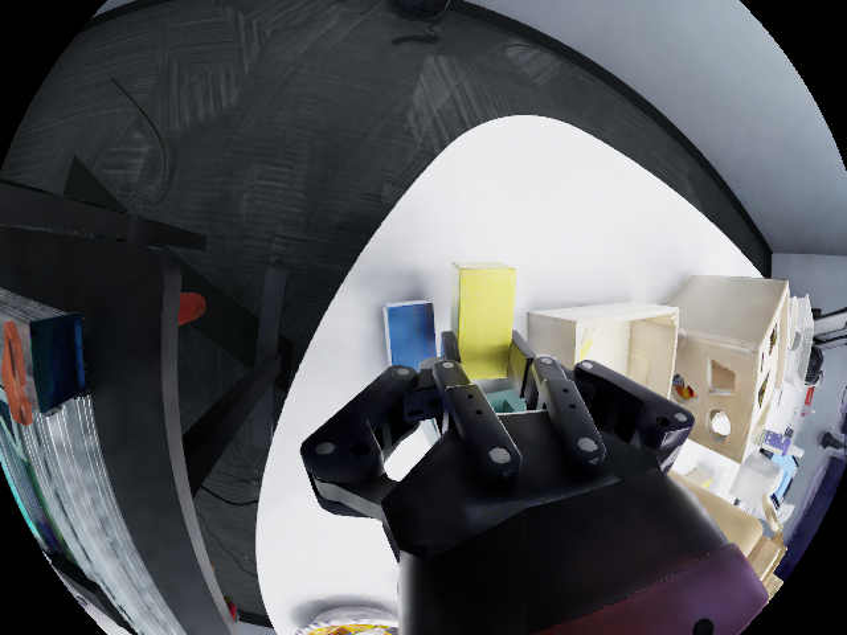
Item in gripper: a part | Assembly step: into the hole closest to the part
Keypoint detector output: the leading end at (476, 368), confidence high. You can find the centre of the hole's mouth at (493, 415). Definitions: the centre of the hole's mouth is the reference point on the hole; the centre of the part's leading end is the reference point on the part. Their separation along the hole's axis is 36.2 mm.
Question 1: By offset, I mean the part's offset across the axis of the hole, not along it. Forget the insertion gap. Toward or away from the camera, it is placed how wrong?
Too much toward the camera

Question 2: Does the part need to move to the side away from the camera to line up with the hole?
Yes
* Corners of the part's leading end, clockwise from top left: (449, 359), (494, 357), (507, 378), (455, 381)

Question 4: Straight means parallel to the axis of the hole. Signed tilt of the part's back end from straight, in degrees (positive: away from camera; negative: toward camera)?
+4°
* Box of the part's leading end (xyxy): [449, 357, 507, 381]
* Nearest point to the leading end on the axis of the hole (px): (499, 366)
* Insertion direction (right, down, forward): [0.02, 0.93, 0.35]

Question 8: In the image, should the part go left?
No

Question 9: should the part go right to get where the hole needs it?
yes

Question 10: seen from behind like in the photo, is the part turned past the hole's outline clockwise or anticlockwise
clockwise

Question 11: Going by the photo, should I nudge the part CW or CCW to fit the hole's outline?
Nudge it 10° CCW.
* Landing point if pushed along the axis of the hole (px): (473, 417)

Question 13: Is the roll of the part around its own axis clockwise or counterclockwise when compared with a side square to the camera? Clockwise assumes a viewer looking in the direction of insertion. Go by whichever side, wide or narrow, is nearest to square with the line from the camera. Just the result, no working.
Counterclockwise
